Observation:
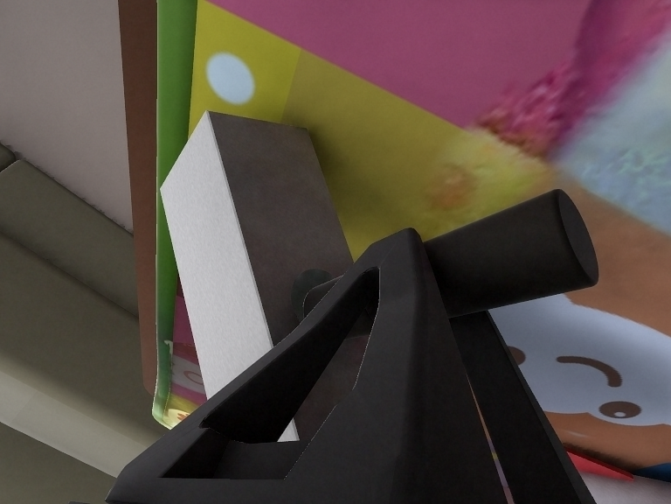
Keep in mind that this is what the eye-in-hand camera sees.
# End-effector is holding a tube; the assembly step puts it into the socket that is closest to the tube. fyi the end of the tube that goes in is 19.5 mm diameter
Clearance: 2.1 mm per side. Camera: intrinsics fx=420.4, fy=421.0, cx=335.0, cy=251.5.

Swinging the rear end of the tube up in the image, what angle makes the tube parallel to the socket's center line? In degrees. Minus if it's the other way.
8
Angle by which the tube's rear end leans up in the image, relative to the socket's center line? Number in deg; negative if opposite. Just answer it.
-8
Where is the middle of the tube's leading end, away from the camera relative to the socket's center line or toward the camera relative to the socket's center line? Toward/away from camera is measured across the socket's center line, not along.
toward
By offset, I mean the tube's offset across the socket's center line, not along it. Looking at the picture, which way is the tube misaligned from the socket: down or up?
Down
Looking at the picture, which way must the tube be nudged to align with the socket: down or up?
Up
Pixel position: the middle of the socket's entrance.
(322, 302)
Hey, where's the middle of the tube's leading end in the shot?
(323, 314)
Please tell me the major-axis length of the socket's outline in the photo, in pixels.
74 px
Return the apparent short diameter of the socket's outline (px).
56 px
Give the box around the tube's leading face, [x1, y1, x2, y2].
[301, 286, 343, 343]
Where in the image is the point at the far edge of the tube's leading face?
(340, 304)
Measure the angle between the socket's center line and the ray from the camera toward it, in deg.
41°
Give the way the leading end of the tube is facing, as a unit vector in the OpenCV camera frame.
[-0.70, 0.31, 0.65]
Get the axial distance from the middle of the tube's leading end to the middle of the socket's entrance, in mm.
2.3 mm
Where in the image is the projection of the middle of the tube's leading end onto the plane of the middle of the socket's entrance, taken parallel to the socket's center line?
(319, 316)
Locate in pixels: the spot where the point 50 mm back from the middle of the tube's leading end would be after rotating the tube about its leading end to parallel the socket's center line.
(447, 248)
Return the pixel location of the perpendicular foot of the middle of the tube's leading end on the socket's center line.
(326, 300)
